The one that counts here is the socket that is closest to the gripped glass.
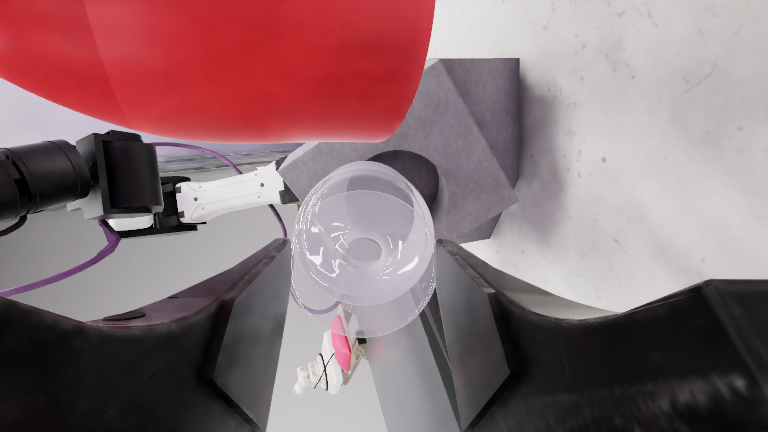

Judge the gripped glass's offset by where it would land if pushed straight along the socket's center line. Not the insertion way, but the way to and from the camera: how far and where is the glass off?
4 mm too close to the camera

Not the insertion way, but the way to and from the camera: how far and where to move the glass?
4 mm farther from the camera

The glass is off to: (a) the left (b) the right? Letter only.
a

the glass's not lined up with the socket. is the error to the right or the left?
to the left

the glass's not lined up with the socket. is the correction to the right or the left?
to the right

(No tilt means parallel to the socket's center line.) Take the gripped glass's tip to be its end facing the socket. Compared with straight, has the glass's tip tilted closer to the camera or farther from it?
Farther from the camera.

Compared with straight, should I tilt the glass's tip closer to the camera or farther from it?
Closer to the camera.

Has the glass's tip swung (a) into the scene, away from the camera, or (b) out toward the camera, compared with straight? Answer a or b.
a
